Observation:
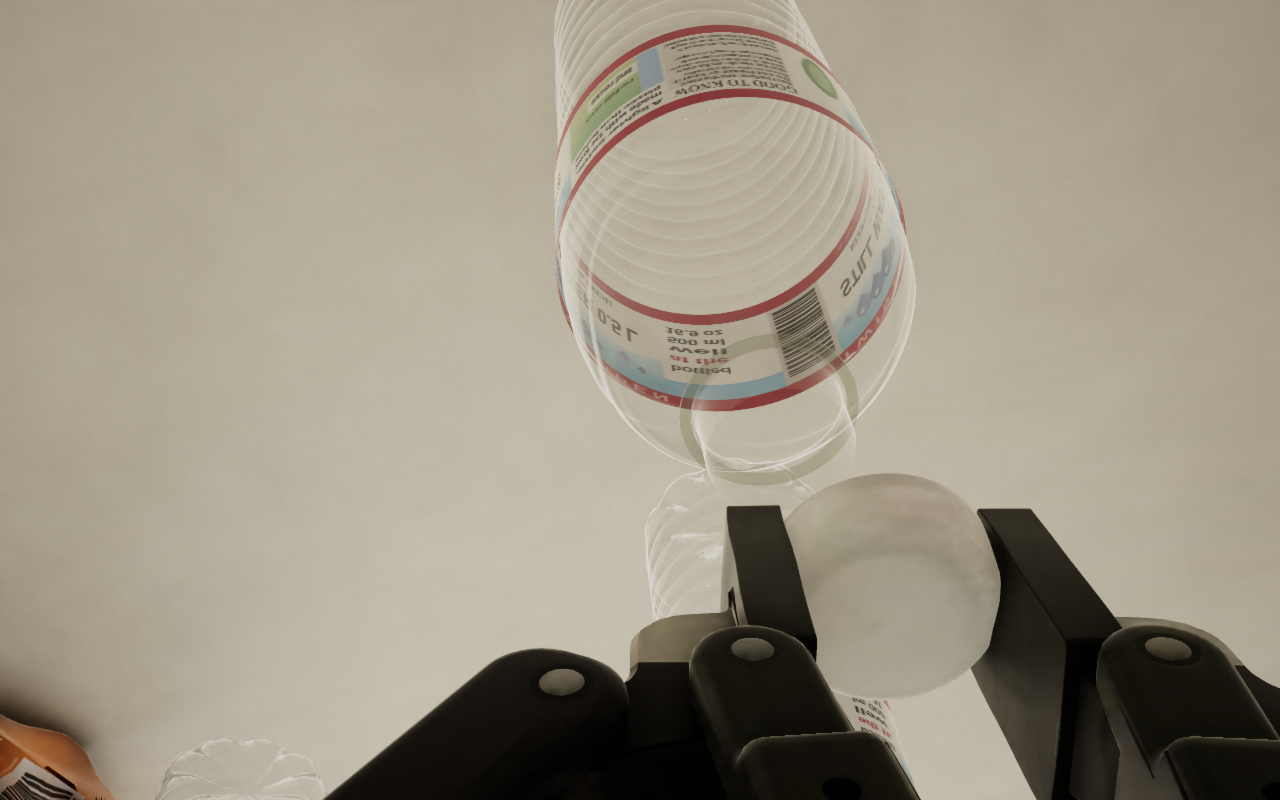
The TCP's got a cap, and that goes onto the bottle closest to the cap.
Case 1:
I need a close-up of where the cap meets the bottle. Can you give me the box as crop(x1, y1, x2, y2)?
crop(640, 330, 1080, 770)
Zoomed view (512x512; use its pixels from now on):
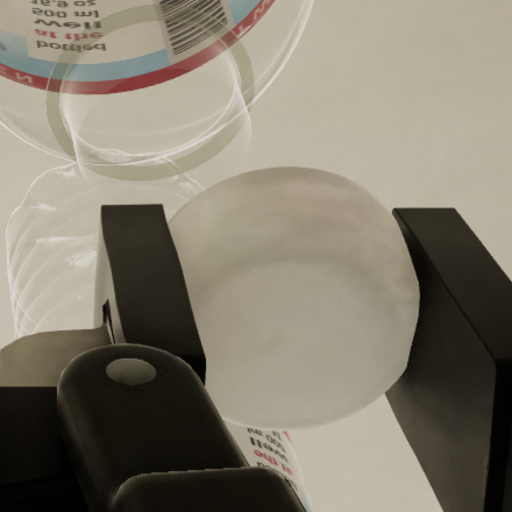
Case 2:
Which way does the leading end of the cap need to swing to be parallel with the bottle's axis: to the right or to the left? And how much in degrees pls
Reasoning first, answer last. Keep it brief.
Leading end at [275, 271]
10 mm back along its center line: [290, 329]
If it were straight, that would be at [297, 334]
The difference has a component of 5.1 px to the left
At about 9.64 px/mm, that's 5.1 / 9.64 = 0.5 mm
Its tail end leans asin(0.5 / 10) = 3° that way, so its leading end points to the right
=> Left, 3°
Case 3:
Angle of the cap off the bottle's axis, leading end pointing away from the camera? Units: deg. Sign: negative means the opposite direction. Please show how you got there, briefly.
If it were straight, the cap would be seen about 44° from end-on
It's seen about 39° from end-on
Its tail end leans 44 - 39 = 5° nearer to the camera, so its leading end points further from the camera
=> 5
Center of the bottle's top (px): [163, 142]
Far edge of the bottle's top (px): [186, 207]
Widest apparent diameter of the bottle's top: 178 px
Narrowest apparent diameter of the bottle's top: 140 px
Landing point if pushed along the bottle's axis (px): [222, 124]
